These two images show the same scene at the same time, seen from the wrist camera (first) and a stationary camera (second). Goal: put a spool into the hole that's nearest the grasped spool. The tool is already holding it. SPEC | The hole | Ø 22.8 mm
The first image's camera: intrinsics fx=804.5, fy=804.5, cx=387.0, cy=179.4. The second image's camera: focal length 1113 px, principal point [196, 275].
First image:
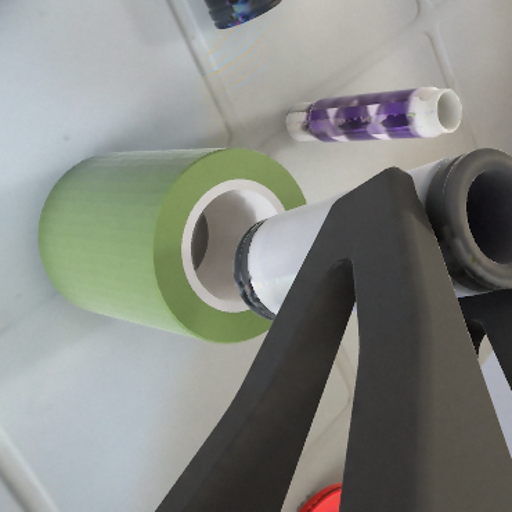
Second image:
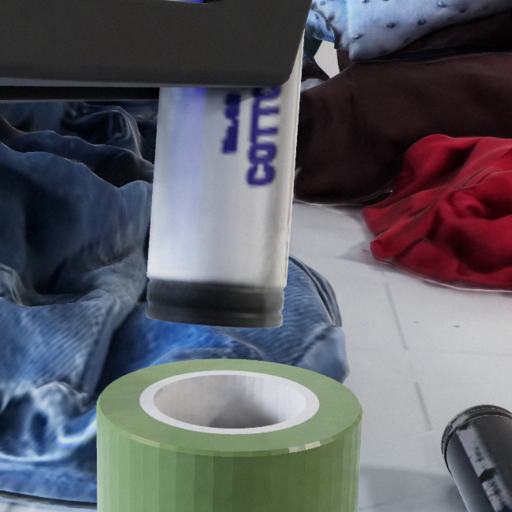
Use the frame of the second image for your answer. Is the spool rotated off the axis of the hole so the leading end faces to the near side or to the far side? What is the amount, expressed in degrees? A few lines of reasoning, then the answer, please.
If it were straight, the spool would be seen about 73° from end-on
It's seen about 86° from end-on
Its rear end leans 86 - 73 = 13° to the far side, so its leading end points to the near side
Answer: Near side, 13°
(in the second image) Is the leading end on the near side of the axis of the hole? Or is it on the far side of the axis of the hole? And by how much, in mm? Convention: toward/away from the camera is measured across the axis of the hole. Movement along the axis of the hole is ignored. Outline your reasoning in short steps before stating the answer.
The second image: leading end at [213, 321], hole at [229, 399]
The first image: leading end at [278, 269], hole at [240, 245]
Let g be the gap along the axis, d the offset away from the second image's camera, and s the offset to the right in the second image
s ≈ -2.5 mm
In the second image it looks 11.1 mm out along the axis: 0.94 g + 0.35 d = 11.1
In the first image it looks 7.6 mm out along the axis: 0.58 g - 0.54 d + 0.6 s = 7.6
Solving: g = 12.9 mm, d = -3.0 mm
Answer: Near side, 3.0 mm
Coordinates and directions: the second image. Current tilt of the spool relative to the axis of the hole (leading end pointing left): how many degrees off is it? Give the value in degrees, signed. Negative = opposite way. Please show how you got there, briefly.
Leading end at [213, 321]
30 mm back along its center line: [228, 113]
If it were straight, that would be at [217, 112]
The difference has a component of 10.8 px right
At about 7.12 px/mm, that's 10.8 / 7.12 = 1.5 mm
Its rear end leans asin(1.5 / 30) = 3° that way, so its leading end points left
Answer: +3
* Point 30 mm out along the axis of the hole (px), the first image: [340, 255]
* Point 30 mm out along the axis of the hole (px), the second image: [233, 201]
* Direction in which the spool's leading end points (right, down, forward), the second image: [-0.07, 1.00, 0.02]
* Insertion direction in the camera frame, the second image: [-0.01, 0.97, 0.24]
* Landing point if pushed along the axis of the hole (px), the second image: [212, 406]
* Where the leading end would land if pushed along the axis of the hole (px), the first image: [237, 264]
